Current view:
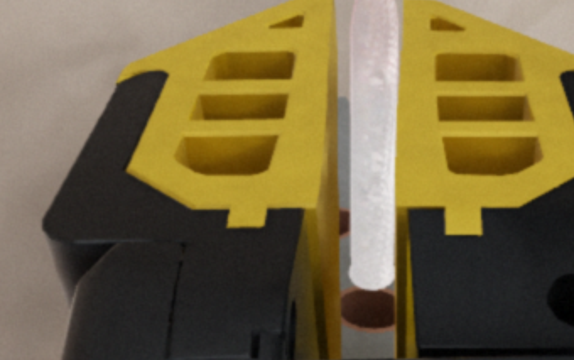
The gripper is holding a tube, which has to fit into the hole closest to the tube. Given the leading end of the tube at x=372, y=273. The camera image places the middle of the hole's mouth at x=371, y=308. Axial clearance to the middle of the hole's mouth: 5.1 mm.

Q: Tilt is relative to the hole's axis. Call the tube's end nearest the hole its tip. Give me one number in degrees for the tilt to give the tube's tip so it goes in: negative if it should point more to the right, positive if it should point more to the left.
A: +3.6°

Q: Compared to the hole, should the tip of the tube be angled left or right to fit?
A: Left.

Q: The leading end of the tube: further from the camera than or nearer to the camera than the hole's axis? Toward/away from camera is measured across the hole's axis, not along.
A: further

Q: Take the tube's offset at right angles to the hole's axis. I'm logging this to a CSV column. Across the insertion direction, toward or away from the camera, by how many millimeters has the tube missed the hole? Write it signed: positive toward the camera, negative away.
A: -2

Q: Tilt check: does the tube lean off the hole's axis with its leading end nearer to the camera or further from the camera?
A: further

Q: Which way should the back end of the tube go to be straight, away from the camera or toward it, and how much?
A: Away from the camera, 11.1 degrees.
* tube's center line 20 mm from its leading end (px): x=373, y=176
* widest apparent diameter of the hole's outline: 68 px
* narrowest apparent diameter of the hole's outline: 39 px
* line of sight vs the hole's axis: 56.0°
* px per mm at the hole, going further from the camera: 3.6
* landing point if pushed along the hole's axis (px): x=369, y=300
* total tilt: 11.6°
